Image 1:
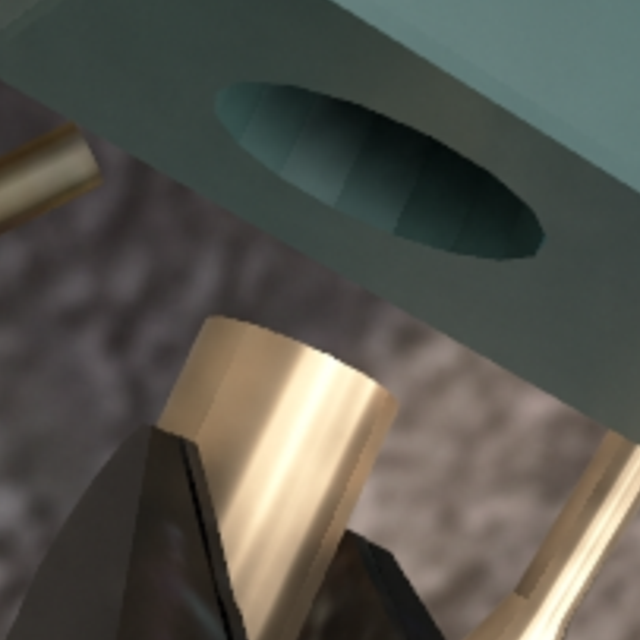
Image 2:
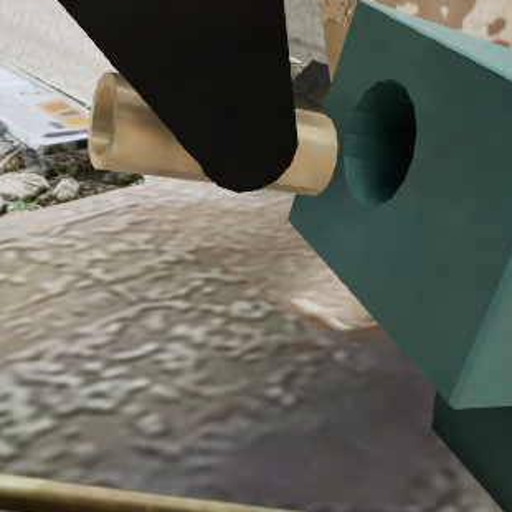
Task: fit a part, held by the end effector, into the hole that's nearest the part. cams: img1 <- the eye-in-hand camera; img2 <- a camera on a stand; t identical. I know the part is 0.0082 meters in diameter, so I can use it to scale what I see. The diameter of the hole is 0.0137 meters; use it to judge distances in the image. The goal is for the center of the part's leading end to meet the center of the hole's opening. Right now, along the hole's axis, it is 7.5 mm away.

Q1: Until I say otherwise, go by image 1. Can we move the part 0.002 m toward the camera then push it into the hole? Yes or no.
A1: Yes. It's already straight, so go ahead.
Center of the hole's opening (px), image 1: [376, 175]
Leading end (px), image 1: [302, 363]
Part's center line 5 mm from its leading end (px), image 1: [249, 479]
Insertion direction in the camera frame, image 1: [0.43, -0.89, 0.17]
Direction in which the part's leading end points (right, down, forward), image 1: [0.42, -0.90, 0.15]
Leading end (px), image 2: [315, 155]
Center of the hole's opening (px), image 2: [377, 143]
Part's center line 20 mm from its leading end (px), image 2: [110, 122]
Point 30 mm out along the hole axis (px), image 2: [81, 82]
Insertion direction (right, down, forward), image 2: [0.77, 0.08, 0.63]
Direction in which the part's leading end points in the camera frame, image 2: [0.77, 0.06, 0.64]
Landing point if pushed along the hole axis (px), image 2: [377, 166]
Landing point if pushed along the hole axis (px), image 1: [379, 196]
